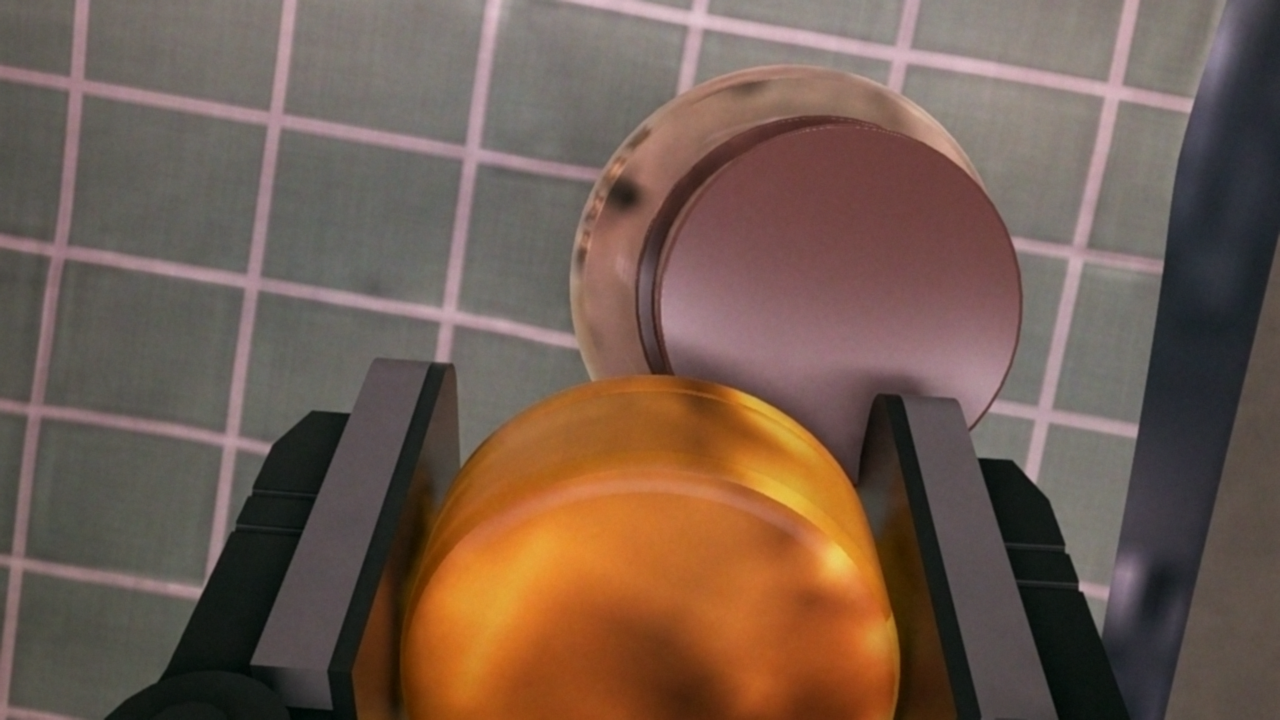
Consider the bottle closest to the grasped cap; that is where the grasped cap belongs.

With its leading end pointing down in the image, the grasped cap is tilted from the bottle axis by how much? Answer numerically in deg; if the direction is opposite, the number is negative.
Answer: -14
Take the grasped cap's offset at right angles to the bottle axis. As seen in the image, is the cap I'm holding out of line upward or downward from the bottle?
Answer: downward
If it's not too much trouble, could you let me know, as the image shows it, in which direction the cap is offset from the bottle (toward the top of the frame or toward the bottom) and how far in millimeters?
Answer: Toward the bottom of the frame, 24 mm
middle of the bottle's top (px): (841, 310)
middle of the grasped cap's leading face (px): (651, 579)
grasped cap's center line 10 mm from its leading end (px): (649, 644)
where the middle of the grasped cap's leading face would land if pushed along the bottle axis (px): (651, 554)
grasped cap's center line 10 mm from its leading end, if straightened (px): (651, 616)
